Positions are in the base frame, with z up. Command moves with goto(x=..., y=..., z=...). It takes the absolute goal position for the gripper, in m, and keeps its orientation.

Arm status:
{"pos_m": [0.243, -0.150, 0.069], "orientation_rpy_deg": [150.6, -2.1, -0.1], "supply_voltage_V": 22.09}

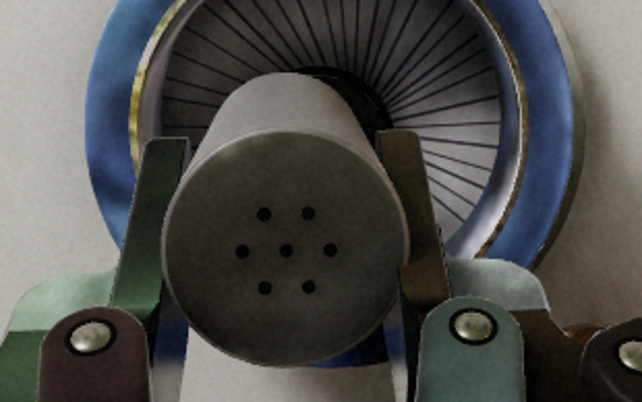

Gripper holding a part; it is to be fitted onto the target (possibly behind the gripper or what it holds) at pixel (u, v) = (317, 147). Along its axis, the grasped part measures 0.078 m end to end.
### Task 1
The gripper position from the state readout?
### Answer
[0.243, -0.150, 0.069]

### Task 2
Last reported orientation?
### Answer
[150.6, -2.1, -0.1]
